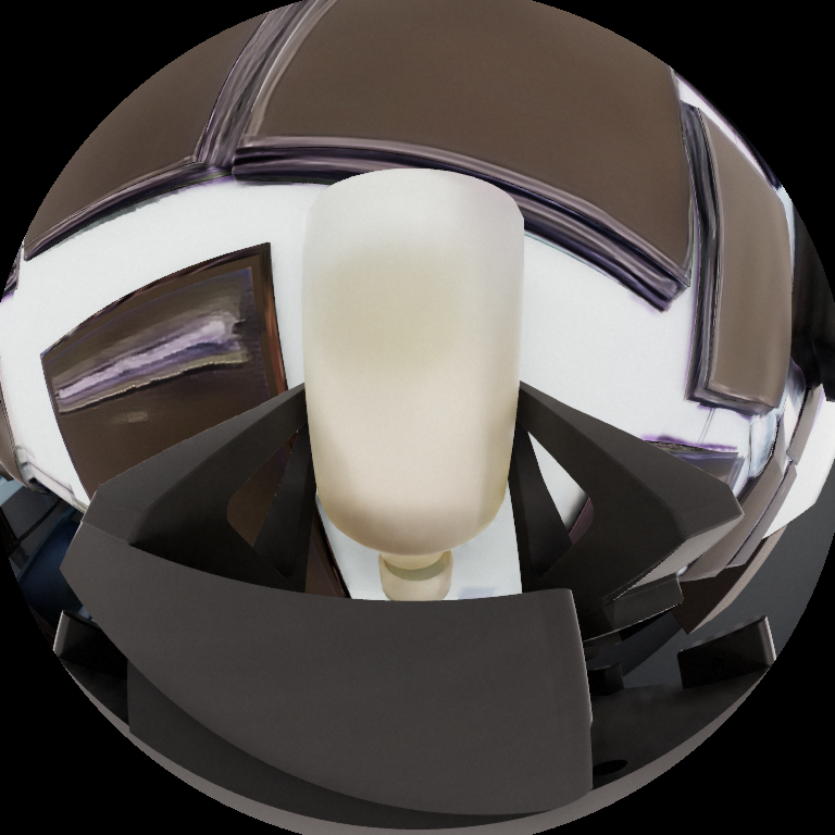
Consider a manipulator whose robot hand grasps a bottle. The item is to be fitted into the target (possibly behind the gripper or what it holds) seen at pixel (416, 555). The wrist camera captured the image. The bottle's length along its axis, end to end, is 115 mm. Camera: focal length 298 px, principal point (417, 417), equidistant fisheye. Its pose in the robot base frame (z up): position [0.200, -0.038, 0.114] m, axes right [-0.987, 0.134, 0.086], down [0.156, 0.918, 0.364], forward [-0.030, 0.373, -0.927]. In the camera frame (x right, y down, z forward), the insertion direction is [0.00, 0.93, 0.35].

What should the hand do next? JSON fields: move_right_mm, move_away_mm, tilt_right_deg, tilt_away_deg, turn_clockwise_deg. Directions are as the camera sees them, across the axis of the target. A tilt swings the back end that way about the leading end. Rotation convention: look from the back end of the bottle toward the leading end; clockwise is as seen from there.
{"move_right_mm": 1.8, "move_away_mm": -0.2, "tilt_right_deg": -1, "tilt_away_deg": -1, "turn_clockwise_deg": 0}

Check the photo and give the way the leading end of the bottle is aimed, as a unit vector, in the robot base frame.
[0.15, 0.99, 0.02]

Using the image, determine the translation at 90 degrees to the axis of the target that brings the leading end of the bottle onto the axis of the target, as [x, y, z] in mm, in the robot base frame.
[-1.7, 0.2, 0.3]

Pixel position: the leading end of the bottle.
(411, 545)

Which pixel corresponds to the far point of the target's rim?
(415, 533)

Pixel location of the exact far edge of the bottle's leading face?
(411, 524)

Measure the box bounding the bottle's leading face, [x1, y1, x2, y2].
[378, 524, 444, 569]

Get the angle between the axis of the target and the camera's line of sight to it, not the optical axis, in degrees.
43

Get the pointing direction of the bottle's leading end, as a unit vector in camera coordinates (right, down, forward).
[-0.01, 0.94, 0.34]

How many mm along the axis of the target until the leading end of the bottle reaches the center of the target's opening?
6 mm

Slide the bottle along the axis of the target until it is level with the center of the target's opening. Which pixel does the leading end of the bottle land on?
(411, 555)
